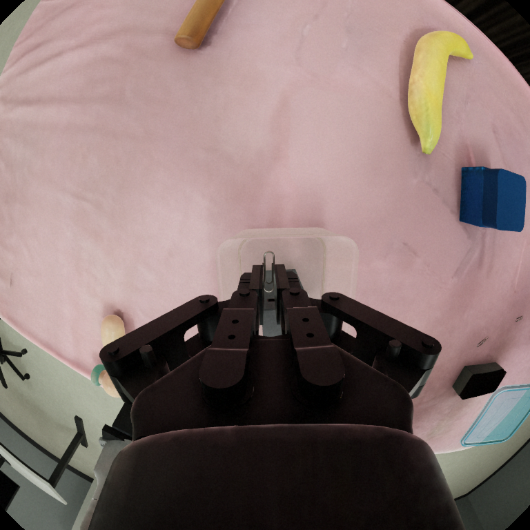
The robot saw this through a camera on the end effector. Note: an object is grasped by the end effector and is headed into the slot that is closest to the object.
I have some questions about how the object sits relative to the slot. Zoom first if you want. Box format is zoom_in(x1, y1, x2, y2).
zoom_in(210, 240, 310, 340)
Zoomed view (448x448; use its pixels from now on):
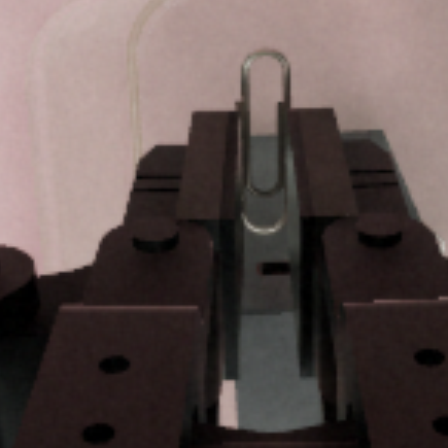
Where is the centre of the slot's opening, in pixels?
(295, 267)
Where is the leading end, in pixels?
(265, 233)
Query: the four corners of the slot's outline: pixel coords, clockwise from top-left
(258, 262), (330, 259), (332, 271), (259, 275)
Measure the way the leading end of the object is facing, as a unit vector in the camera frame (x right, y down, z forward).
[0.02, 0.95, 0.32]
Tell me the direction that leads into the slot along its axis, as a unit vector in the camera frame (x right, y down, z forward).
[0.04, 0.96, 0.29]
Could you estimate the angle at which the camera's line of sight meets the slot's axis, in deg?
65°
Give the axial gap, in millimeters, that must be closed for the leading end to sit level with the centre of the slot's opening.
9.2 mm
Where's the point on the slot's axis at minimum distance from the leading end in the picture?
(293, 213)
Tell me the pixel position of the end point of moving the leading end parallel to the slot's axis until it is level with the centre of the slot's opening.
(267, 289)
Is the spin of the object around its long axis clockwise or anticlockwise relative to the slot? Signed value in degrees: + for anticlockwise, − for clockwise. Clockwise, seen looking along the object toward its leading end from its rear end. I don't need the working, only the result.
2
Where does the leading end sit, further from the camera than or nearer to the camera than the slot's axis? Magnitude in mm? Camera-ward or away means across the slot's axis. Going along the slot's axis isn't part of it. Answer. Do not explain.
Nearer, 7.6 mm
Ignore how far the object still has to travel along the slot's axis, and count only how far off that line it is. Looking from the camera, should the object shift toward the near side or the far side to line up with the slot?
Far side
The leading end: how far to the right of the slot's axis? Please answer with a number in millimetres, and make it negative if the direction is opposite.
-4.4
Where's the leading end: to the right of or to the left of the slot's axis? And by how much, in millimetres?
Left, 4.4 mm
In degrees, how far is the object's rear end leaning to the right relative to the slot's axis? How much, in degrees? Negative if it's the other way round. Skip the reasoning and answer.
1
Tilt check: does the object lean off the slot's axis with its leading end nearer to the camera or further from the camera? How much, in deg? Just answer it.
Further, 2°
